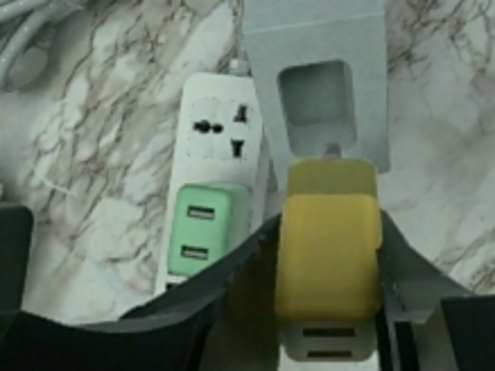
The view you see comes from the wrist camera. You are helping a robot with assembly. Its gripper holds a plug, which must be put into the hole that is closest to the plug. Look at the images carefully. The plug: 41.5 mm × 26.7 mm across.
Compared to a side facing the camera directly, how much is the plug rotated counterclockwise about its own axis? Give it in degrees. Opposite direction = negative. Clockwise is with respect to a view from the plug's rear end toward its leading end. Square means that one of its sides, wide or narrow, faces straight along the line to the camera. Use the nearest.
0
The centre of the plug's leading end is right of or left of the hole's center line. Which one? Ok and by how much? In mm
0.9 mm right
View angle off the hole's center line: 32°
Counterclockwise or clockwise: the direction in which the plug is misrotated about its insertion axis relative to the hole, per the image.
clockwise
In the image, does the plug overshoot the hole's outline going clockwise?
Yes.
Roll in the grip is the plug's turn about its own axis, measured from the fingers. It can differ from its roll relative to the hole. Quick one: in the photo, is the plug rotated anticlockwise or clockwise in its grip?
It's rotated clockwise in its grip.
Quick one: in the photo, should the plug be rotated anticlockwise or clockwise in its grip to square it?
It should be rotated anticlockwise in its grip.
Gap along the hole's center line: 35.7 mm
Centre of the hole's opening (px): (319, 111)
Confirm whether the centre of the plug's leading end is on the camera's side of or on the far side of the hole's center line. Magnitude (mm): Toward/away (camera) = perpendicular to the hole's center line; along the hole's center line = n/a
3.6 mm to the camera's side
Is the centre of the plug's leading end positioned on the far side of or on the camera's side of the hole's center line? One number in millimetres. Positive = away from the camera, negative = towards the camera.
-3.6
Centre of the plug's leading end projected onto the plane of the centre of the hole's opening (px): (319, 104)
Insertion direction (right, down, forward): [-0.15, -0.57, 0.81]
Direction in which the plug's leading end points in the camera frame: [-0.01, -0.75, 0.66]
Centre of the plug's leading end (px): (331, 155)
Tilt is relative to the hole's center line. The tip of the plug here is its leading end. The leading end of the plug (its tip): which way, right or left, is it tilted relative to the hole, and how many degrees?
Right, 10°
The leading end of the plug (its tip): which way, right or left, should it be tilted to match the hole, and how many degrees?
Left, 10°
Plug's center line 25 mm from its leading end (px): (331, 217)
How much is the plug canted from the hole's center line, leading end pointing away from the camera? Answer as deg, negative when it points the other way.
-12
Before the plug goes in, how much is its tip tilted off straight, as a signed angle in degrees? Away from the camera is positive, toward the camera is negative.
-12°
